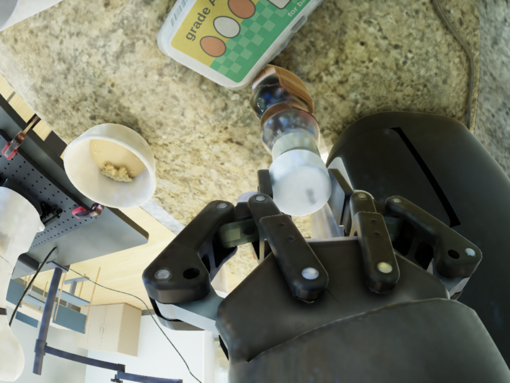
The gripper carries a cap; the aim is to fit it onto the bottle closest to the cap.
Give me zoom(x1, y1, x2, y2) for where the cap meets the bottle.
zoom(240, 110, 350, 220)
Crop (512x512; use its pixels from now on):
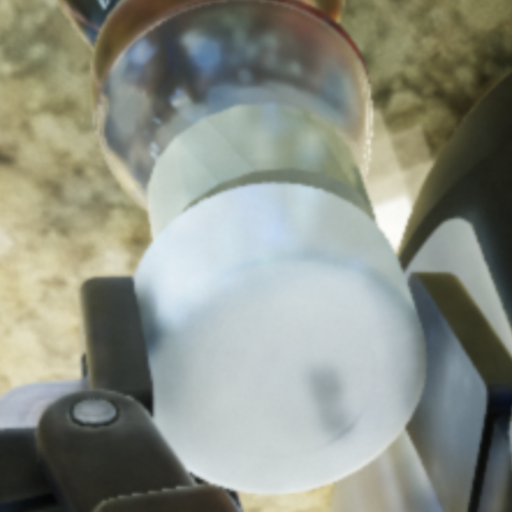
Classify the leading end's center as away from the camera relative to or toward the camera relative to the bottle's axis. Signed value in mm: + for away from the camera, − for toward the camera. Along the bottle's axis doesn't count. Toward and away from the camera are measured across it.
-3
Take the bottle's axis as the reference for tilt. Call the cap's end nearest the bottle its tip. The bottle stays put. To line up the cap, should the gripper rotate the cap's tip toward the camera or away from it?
Rotate the tip 15.1° toward the camera.
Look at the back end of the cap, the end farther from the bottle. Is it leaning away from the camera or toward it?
Toward it
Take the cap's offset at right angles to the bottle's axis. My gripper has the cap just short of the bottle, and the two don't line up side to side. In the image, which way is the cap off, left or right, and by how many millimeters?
Left, 2 mm
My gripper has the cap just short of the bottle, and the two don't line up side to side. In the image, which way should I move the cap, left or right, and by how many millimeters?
Right, 2 mm
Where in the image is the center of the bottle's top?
[269, 258]
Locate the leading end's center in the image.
[267, 310]
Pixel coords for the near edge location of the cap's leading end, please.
[236, 186]
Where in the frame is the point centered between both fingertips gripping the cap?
[268, 331]
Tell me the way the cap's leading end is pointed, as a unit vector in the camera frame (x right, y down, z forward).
[0.01, -0.55, 0.83]
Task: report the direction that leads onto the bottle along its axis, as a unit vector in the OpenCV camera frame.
[-0.05, -0.75, 0.66]
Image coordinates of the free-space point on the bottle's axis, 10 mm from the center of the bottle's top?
[280, 303]
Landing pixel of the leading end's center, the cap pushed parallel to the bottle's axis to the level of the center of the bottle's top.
[252, 246]
